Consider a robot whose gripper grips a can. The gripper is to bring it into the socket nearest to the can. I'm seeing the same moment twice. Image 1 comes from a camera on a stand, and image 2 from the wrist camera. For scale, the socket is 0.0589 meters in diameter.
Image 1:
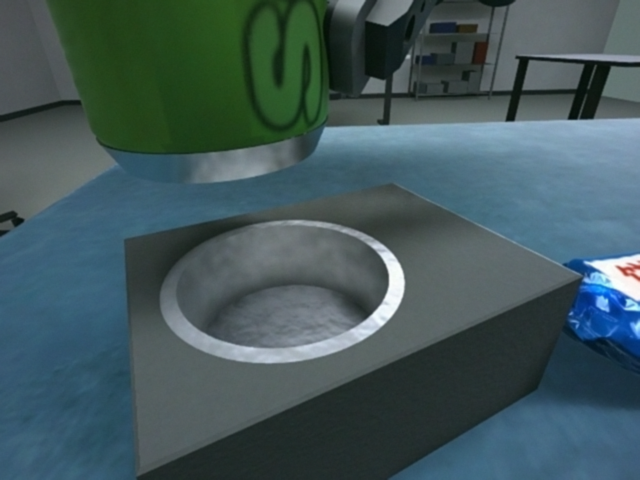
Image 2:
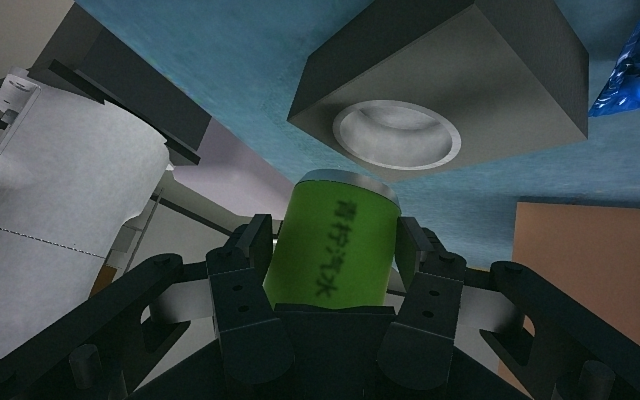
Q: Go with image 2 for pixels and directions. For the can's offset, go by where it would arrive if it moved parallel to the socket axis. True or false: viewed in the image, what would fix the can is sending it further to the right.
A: True
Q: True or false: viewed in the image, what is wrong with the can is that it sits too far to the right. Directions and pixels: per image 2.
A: False
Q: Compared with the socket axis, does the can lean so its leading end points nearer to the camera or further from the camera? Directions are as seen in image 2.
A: nearer
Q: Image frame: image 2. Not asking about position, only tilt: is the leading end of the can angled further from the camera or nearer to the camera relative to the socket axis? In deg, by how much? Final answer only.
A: 2° nearer
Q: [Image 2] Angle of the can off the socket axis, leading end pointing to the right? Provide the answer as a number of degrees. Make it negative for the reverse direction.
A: 0
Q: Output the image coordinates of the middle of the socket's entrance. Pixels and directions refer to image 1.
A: [284, 271]
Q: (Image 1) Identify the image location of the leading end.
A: [223, 148]
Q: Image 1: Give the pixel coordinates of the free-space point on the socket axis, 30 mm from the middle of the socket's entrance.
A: [277, 169]
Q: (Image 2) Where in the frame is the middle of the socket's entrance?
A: [393, 140]
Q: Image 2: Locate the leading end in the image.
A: [349, 190]
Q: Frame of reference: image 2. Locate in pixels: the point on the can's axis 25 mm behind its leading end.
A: [337, 237]
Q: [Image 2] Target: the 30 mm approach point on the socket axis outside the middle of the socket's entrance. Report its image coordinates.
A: [382, 191]
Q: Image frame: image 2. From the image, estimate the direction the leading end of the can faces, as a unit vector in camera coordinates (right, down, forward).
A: [0.26, -0.92, 0.28]
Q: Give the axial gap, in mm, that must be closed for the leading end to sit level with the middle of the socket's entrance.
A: 33.5 mm
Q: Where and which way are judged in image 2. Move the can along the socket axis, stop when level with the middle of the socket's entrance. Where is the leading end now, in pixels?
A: [364, 133]
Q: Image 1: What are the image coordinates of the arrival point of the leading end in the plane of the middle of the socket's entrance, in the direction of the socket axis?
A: [240, 258]
